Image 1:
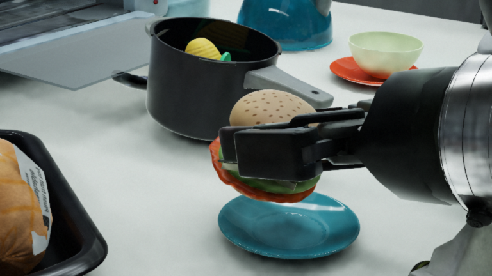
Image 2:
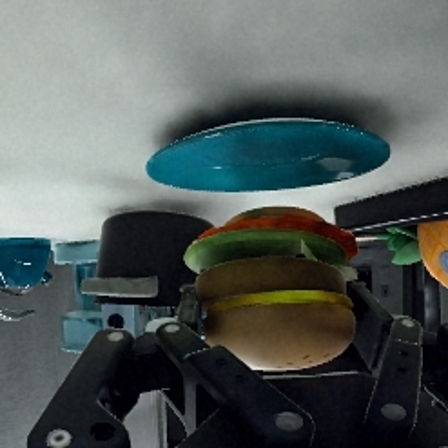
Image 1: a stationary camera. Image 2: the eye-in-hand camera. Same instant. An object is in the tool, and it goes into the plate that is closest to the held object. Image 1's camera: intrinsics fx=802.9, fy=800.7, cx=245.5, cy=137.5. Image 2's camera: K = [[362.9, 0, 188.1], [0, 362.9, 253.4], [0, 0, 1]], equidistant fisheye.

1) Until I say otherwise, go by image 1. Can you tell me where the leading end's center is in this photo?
(256, 179)
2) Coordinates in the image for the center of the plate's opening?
(289, 219)
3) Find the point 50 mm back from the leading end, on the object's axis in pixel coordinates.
(278, 124)
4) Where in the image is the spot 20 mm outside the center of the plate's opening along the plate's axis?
(290, 194)
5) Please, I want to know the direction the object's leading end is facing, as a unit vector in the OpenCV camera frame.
[-0.28, 0.78, 0.56]
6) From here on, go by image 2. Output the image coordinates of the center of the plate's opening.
(268, 169)
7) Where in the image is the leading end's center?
(274, 227)
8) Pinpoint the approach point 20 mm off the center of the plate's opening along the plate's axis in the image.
(272, 217)
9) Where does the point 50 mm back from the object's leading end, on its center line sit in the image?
(278, 332)
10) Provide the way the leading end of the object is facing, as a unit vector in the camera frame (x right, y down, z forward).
[0.03, -0.94, 0.34]
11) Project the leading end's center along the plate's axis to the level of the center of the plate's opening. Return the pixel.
(271, 183)
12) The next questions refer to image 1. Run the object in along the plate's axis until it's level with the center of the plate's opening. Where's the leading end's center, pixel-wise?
(255, 206)
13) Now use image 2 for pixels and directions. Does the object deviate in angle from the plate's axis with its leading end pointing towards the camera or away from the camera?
Away
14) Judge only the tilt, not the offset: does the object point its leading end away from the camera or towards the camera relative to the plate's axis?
Away
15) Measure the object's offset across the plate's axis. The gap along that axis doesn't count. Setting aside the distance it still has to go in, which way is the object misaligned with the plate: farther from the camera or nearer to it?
Farther
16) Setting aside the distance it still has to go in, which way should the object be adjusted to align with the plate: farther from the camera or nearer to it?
Nearer
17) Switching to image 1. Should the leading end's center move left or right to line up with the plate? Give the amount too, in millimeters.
Right, 24.0 mm
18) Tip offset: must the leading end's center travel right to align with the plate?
Yes
